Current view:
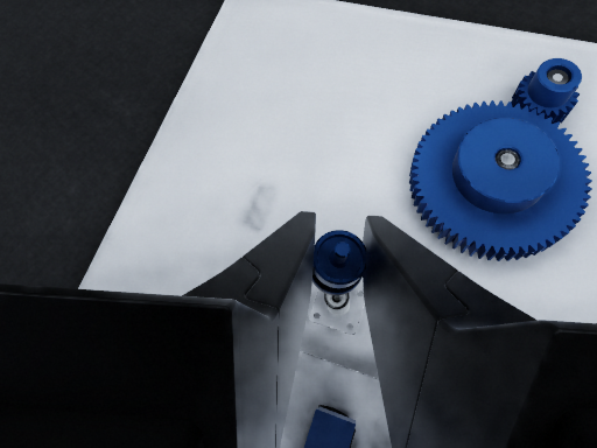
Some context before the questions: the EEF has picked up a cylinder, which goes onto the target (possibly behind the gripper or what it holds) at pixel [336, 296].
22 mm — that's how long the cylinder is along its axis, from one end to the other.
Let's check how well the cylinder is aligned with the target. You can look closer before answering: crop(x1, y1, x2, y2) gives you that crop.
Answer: crop(280, 210, 400, 330)
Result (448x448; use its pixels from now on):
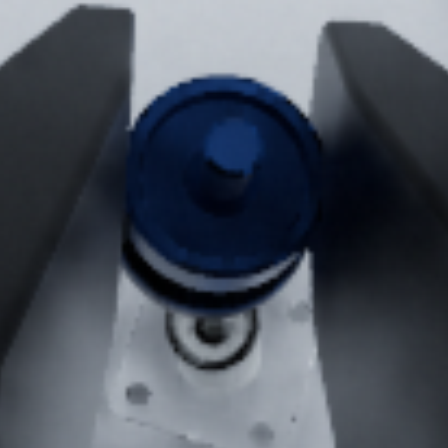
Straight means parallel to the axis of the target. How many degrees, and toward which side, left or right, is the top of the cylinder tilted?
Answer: 6 degrees, right
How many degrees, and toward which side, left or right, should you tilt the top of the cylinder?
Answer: 6 degrees, left
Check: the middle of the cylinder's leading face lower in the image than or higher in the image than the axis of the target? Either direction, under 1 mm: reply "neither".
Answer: Higher
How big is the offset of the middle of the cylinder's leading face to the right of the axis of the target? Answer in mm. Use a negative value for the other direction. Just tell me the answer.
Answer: 1.0
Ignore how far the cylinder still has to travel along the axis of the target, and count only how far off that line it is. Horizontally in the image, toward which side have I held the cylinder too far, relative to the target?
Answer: The right.
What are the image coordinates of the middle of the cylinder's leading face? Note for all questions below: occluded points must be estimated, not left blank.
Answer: (207, 219)
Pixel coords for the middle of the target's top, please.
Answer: (211, 321)
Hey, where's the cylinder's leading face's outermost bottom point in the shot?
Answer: (210, 320)
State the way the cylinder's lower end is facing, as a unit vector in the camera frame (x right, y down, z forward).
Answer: [0.01, 0.29, 0.96]
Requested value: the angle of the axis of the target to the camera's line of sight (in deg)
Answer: 11°
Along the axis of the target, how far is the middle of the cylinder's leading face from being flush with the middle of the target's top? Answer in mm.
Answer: Unclear when looking along the axis: probably 26 to 42 mm. A side view would help.
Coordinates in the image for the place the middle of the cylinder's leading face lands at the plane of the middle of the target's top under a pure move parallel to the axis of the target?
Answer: (222, 303)
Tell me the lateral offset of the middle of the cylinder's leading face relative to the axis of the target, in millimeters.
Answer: 1.9 mm
